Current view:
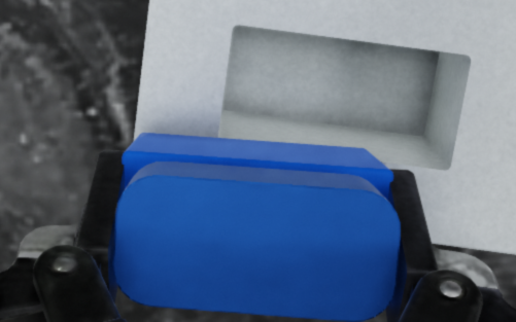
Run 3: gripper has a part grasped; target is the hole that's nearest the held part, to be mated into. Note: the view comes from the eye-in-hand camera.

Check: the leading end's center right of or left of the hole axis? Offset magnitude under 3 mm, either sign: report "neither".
left
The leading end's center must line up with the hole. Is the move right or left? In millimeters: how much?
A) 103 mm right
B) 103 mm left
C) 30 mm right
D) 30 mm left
C
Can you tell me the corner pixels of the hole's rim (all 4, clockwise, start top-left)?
(233,24), (472,55), (449,171), (217,139)
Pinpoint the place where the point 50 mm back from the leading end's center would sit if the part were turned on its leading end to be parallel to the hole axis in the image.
(250,272)
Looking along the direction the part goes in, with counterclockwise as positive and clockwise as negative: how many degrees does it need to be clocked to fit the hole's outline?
-4°
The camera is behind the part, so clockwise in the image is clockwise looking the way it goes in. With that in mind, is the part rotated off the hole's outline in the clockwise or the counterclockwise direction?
It's rotated off in the counterclockwise direction.
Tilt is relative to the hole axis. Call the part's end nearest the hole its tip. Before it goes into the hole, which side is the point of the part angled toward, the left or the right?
It's angled toward the left.
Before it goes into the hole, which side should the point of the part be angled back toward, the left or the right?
It should be angled back toward the right.
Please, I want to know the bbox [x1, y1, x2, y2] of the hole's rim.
[217, 24, 472, 171]
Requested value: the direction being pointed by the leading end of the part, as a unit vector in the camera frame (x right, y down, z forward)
[0.03, -0.05, 1.00]
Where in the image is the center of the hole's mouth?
(342,98)
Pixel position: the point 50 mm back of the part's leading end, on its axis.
(254,239)
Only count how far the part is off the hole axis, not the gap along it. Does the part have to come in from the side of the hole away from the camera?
Yes
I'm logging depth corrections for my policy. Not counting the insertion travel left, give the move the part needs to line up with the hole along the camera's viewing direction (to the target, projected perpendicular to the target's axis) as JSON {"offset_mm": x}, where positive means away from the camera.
{"offset_mm": -21}
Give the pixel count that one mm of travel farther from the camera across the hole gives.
3.6
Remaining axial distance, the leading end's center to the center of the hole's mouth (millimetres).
Unclear when looking along the axis: roughly 0 to 6 mm. A look from the side would help.
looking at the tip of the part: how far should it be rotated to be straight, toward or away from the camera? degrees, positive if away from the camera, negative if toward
-8°
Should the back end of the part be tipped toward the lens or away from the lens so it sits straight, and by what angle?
Away from the lens, 8°
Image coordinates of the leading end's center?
(249,196)
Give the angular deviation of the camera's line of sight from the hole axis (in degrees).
15°
